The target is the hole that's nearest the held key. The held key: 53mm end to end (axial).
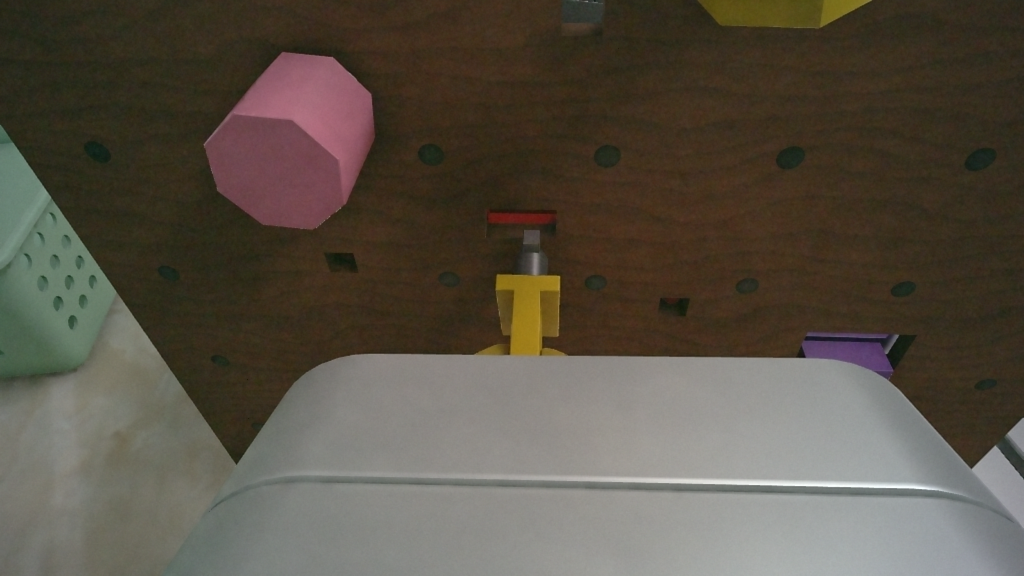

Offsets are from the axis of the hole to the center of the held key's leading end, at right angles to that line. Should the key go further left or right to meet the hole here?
left
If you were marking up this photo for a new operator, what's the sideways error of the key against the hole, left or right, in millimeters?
Right, 3.3 mm
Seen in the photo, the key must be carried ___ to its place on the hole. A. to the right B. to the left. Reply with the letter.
B
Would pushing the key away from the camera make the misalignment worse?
Yes
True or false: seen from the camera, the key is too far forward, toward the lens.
False
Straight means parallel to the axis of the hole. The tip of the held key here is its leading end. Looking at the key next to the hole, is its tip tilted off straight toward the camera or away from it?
Its tip is tilted off toward the camera.
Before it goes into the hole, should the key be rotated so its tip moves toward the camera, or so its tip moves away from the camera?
It should be rotated so its tip moves away from the camera.
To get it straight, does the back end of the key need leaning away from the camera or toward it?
Toward the camera
